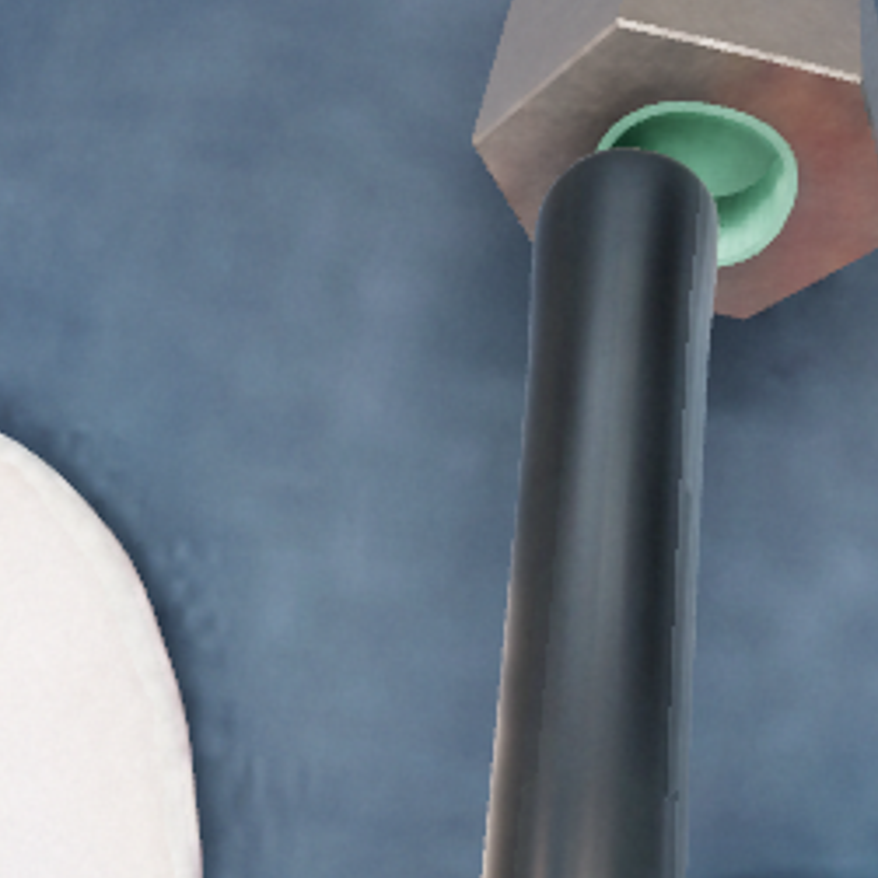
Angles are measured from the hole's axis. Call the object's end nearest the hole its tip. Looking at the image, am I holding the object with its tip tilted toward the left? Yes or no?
Yes
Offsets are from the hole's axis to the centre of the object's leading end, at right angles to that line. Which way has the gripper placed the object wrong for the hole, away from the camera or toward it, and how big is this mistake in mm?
Toward the camera, 2.6 mm.
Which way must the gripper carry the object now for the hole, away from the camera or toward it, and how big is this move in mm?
Away from the camera, 2.6 mm.
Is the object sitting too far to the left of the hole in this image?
Yes
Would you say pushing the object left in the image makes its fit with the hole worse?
Yes
